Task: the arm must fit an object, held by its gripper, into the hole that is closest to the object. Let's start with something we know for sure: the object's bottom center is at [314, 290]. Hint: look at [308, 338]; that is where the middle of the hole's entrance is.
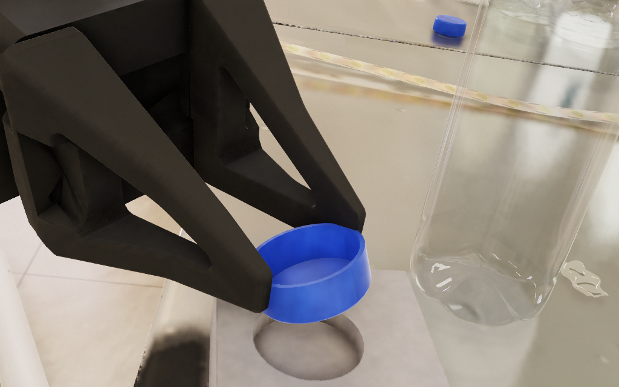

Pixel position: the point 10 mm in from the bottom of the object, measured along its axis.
[306, 256]

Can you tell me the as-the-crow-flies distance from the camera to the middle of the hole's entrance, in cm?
19.5 cm

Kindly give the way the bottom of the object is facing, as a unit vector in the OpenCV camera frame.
[0.21, 0.89, 0.40]

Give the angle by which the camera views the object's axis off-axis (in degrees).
58 degrees

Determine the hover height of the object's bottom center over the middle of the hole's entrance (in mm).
26.4 mm

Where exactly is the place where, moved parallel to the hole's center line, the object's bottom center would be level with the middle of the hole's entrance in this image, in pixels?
[299, 367]

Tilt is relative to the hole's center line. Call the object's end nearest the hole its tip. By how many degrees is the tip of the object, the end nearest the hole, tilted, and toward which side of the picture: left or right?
22° to the right

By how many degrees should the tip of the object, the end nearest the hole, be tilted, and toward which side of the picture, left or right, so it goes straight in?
22° to the left

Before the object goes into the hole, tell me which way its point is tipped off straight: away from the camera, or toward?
Toward

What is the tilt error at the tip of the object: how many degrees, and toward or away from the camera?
3° toward the camera

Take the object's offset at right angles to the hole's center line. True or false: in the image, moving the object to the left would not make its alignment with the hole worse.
False

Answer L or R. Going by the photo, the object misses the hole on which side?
L

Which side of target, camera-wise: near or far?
Near.

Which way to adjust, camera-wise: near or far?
Far.
